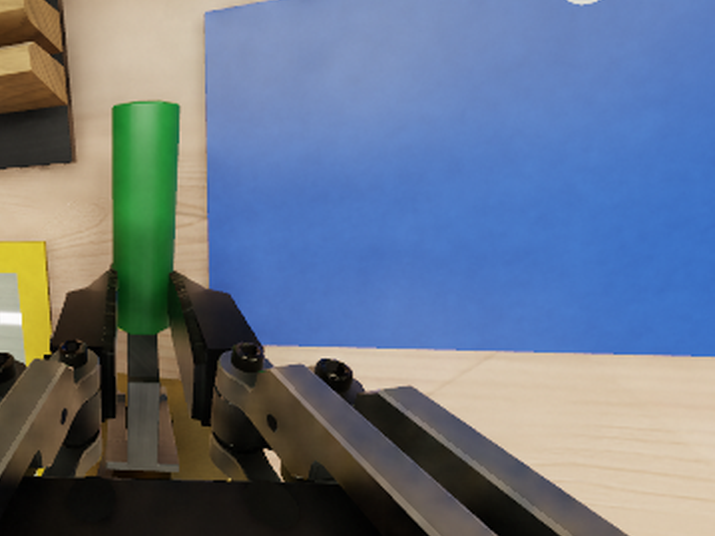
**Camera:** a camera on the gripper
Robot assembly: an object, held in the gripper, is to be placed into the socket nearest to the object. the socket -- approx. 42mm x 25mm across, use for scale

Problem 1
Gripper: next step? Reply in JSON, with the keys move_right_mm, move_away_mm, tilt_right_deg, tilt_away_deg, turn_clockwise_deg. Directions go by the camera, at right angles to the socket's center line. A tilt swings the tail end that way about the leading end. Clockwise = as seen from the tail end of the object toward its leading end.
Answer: {"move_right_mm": -0.1, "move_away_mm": -0.2, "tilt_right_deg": 0, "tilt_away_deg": 1, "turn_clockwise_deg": 9}

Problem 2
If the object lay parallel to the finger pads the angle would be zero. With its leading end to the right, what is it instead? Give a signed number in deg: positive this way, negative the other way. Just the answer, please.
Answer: 0

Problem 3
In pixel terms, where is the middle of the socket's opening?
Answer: [138, 442]

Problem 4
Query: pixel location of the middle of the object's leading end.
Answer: [139, 427]

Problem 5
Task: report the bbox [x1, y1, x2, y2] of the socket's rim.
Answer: [95, 404, 173, 493]

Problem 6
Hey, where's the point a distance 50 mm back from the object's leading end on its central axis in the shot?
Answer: [141, 305]

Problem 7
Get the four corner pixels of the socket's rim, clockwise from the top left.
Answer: [116, 404], [173, 412], [170, 493], [95, 480]

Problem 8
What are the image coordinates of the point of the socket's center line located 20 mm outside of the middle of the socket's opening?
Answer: [139, 396]

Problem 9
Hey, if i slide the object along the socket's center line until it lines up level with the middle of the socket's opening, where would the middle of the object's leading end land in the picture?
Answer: [139, 442]

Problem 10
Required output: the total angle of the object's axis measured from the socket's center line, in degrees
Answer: 1°
